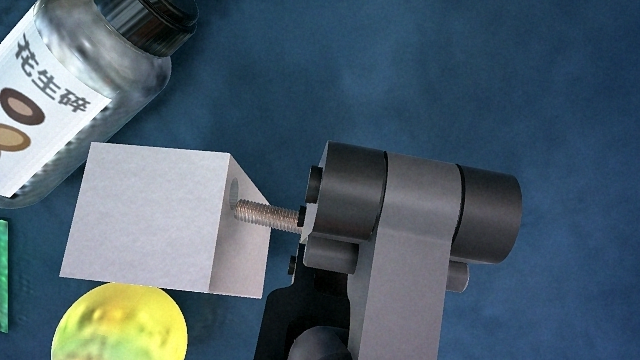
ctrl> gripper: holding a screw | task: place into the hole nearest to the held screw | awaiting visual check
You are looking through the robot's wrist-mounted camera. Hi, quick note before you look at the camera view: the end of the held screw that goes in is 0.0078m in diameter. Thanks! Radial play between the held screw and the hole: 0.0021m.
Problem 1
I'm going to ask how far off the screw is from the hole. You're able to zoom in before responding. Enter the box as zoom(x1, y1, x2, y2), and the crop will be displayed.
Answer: zoom(160, 130, 300, 270)
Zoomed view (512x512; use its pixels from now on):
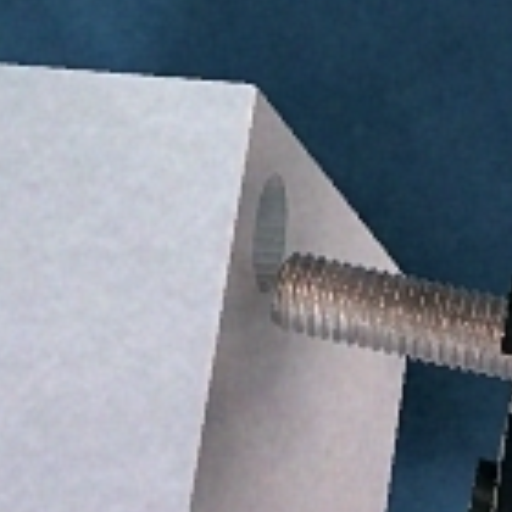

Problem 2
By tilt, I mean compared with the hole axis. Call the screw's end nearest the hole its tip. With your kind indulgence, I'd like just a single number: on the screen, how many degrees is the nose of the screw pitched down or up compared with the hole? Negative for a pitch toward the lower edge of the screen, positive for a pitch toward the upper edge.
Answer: +7.1°

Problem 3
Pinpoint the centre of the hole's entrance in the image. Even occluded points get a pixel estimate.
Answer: (270,233)

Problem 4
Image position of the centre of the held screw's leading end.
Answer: (280,288)

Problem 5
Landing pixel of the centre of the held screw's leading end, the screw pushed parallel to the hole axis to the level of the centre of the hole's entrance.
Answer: (249,285)

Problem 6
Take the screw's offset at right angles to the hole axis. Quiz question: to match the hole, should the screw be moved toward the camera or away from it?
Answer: Away from it

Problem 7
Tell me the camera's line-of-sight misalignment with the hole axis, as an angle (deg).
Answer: 74.8°

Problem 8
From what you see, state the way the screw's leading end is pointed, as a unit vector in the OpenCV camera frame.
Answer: [-0.98, -0.21, 0.02]

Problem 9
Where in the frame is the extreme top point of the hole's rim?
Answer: (276,172)

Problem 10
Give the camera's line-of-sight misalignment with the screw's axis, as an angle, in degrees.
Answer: 79.6°

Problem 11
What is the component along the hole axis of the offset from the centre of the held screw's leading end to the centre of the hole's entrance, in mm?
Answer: 3.0 mm

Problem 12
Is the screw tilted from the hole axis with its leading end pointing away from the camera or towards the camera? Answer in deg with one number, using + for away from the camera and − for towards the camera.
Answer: -4.1
